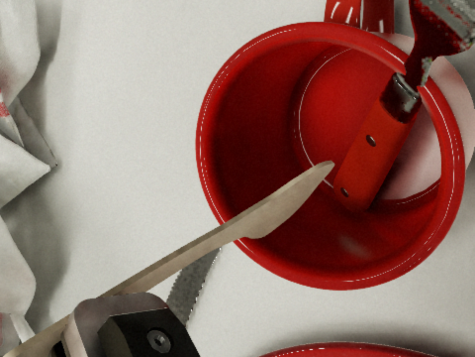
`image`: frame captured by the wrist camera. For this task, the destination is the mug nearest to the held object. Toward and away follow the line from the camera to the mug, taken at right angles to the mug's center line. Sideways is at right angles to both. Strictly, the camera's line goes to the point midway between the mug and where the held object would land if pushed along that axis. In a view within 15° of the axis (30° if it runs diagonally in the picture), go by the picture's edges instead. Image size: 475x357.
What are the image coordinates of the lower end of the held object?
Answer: (317,183)
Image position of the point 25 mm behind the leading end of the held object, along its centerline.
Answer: (281,204)
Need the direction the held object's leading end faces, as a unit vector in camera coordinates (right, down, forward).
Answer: [0.62, -0.18, 0.76]
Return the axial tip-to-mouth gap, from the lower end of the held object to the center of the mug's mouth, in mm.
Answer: 3.2
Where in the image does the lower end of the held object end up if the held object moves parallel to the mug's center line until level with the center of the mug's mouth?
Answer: (320,181)
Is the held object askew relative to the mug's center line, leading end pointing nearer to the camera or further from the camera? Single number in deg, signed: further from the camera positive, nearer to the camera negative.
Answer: -5.6
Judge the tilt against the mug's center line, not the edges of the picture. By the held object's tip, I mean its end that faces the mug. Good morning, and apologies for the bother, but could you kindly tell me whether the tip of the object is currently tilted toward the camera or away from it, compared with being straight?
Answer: Toward
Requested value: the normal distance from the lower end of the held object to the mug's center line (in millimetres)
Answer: 7.1
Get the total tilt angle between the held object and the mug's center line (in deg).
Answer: 5.6
